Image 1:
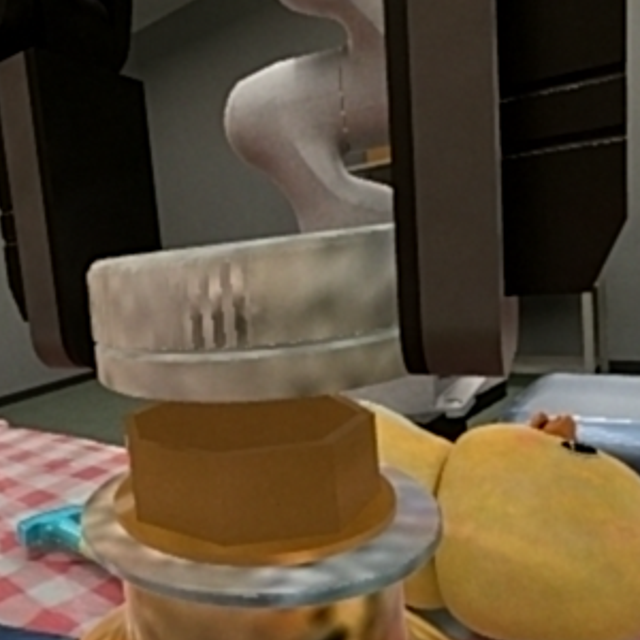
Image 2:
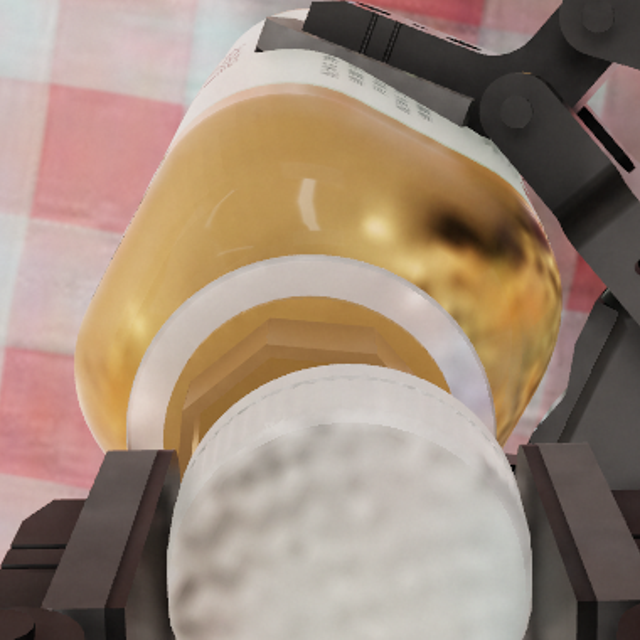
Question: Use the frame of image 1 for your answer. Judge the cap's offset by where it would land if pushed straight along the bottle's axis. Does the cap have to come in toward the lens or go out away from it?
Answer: out
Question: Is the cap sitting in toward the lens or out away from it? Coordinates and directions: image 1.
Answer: in
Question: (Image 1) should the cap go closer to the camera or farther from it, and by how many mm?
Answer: farther from the camera, 4.5 mm
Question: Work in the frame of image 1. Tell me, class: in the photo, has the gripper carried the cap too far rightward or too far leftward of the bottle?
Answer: It has carried it too far rightward.
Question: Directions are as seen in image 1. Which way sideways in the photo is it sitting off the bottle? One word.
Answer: right
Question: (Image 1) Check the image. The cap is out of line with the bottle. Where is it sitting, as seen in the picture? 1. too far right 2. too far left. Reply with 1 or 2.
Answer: 1
